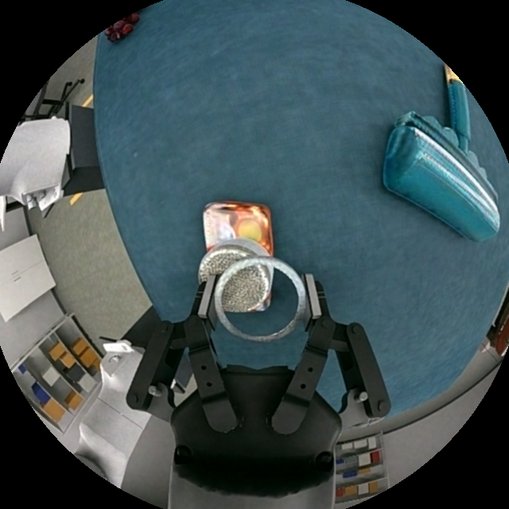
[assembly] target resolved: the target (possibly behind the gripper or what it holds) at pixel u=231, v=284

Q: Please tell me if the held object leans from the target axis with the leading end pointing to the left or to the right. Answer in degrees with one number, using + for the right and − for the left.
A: 0
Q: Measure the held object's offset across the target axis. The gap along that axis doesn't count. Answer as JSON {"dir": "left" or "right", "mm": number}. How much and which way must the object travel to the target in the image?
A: {"dir": "left", "mm": 23.0}
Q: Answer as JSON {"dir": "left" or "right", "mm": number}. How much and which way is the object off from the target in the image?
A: {"dir": "right", "mm": 23.0}
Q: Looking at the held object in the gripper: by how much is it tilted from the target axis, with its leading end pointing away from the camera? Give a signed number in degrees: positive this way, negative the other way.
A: 16
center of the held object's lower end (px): (260, 299)
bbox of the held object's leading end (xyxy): [216, 255, 303, 337]
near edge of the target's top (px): (241, 251)
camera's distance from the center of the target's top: 14.1 cm
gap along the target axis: 9.5 mm
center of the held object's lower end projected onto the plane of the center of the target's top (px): (261, 292)
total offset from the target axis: 23.1 mm
